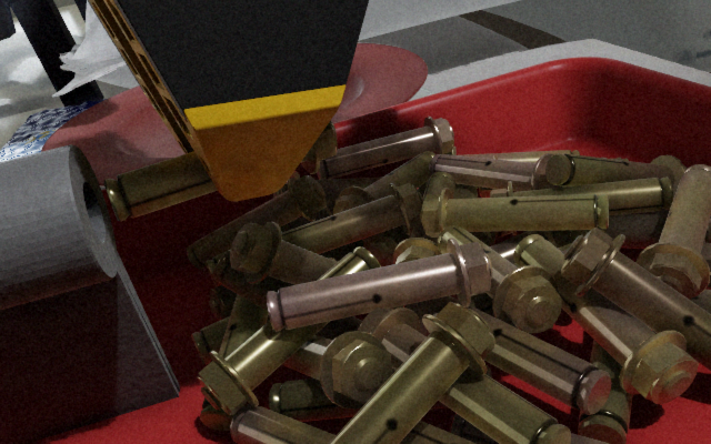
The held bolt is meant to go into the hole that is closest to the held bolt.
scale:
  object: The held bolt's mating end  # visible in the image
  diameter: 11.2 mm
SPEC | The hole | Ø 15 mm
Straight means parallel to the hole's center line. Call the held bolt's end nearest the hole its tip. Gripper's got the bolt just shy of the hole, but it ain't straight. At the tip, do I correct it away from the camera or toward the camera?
Away

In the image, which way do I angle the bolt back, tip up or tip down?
Tip up

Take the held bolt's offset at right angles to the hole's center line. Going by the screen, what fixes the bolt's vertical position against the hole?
Bring it lower

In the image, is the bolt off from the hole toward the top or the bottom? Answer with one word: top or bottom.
top

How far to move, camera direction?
4.1 mm toward the camera.

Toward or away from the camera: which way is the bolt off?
Away from the camera
